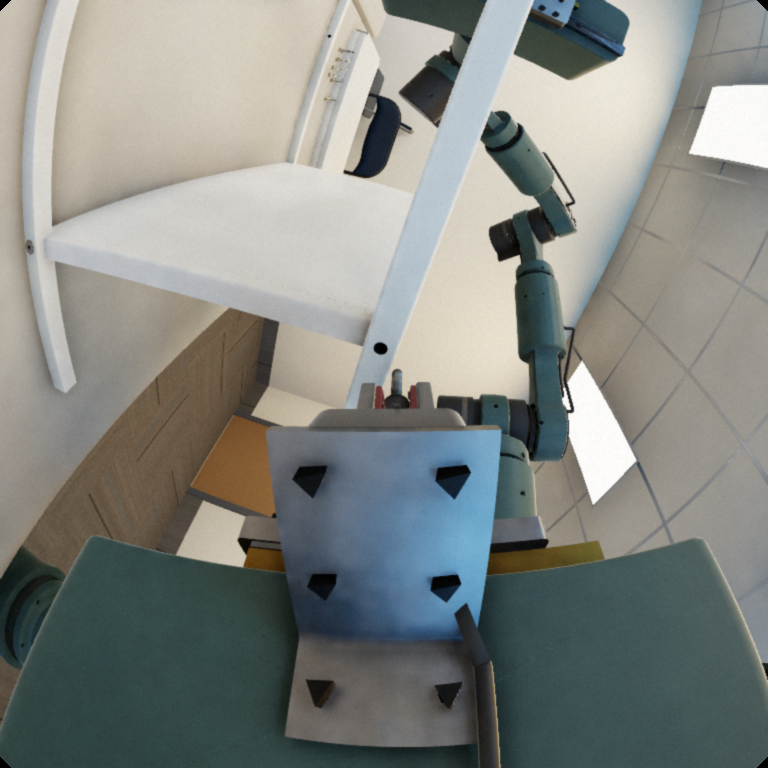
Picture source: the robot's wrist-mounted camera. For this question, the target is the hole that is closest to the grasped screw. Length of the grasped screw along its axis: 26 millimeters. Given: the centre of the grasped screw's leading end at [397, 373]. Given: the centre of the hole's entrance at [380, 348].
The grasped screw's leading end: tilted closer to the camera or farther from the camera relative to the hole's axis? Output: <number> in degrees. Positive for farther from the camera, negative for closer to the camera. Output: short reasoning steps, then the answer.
If it were straight, the grasped screw would be seen about 34° from end-on
It's seen about 29° from end-on
Its tail end leans 34 - 29 = 5° closer to the camera, so its leading end points farther from the camera
Answer: 5
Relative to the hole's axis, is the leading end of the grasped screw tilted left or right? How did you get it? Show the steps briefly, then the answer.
Leading end at [397, 373]
20 mm back along its center line: [396, 398]
If it were straight, that would be at [393, 401]
The difference has a component of 2.6 px right
At about 2.54 px/mm, that's 2.6 / 2.54 = 1.0 mm
Its tail end leans asin(1.0 / 20) = 3° that way, so its leading end points left
Answer: left
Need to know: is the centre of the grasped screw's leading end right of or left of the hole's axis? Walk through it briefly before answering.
Leading end at [397, 373], hole at [380, 348]
Gap along the axis ≈ 6.9 mm
Pushed straight in, it lands at [398, 364]
Its miss has a component of 20.8 px right
Scale that way ≈ 2.23 px/mm
Offset = 20.8 / 2.23 = 9.3 mm
Answer: right
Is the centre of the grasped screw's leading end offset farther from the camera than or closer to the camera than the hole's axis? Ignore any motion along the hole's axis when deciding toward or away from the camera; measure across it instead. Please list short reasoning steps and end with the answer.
Leading end at [397, 373], hole at [380, 348]
Gap along the axis ≈ 6.9 mm
Pushed straight in, it lands at [398, 364]
Its miss has a component of 12.3 px farther from the camera
Scale that way ≈ 1.89 px/mm
Offset = 12.3 / 1.89 = 6.5 mm
Answer: farther
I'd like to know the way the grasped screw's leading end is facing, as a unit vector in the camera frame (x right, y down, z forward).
[0.05, -0.51, 0.86]
